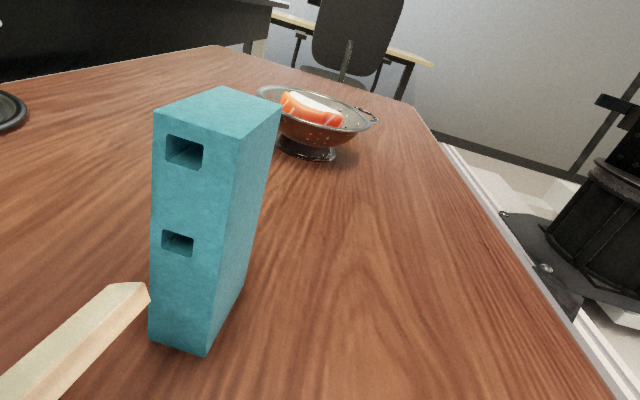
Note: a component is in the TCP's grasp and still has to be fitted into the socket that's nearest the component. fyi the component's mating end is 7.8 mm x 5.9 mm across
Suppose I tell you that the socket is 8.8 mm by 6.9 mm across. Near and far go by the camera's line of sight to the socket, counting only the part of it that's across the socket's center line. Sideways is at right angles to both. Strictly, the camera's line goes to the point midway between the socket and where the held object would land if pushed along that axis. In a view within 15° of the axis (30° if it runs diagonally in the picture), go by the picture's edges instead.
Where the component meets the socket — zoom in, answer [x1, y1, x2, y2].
[0, 110, 290, 400]
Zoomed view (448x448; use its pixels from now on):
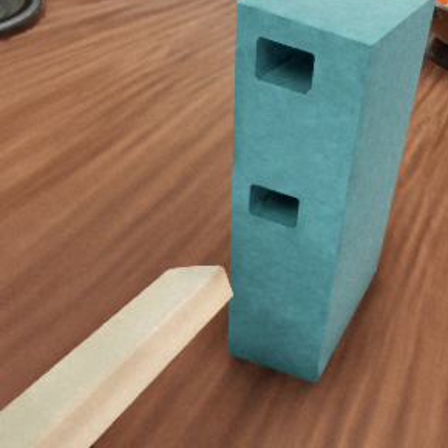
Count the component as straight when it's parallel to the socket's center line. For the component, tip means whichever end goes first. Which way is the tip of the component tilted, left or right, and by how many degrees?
Right, 3 degrees
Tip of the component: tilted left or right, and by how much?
Right by 3°
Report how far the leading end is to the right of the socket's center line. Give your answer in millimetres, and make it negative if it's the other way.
+0.1
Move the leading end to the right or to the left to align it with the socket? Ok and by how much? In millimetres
Left, 0.1 mm
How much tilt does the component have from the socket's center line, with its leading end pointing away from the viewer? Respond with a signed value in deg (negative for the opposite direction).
+2
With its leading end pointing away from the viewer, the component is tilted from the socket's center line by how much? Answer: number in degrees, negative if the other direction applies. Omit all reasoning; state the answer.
+2
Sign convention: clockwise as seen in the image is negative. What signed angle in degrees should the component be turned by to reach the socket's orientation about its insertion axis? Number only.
-20
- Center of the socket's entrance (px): (273,206)
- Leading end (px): (206,279)
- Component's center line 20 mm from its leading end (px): (76,400)
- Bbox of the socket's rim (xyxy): [248, 184, 299, 227]
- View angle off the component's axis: 54°
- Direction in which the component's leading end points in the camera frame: [0.17, -0.39, 0.90]
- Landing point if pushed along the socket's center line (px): (274,206)
